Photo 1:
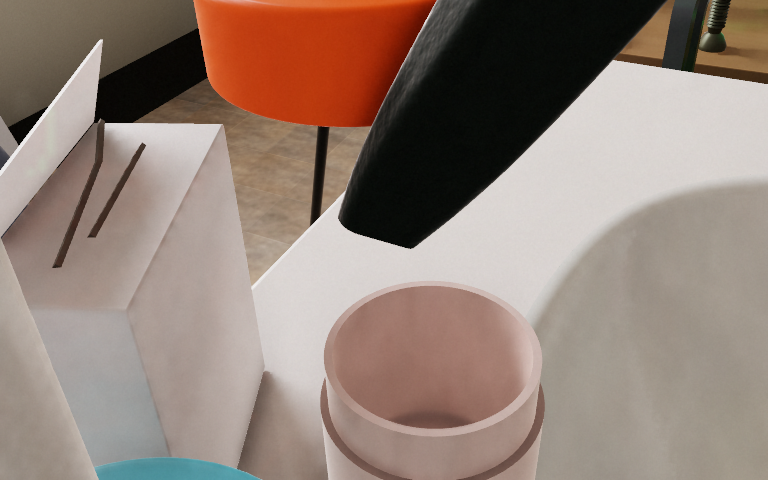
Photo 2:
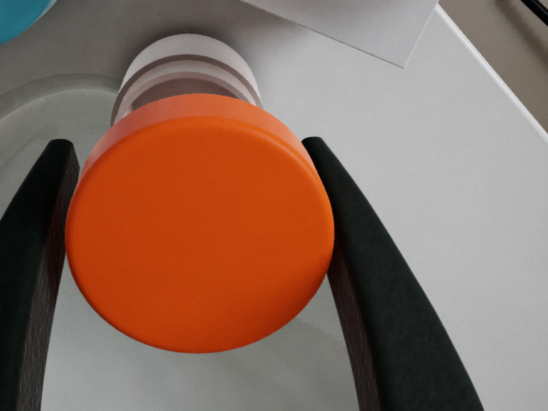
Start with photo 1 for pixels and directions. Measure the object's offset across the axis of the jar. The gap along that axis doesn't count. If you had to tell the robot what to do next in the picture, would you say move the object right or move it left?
I'd say move it right.

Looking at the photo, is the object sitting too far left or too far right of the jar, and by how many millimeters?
Too far left, 12.6 mm

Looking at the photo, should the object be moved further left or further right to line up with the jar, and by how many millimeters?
Further right, 12.6 mm
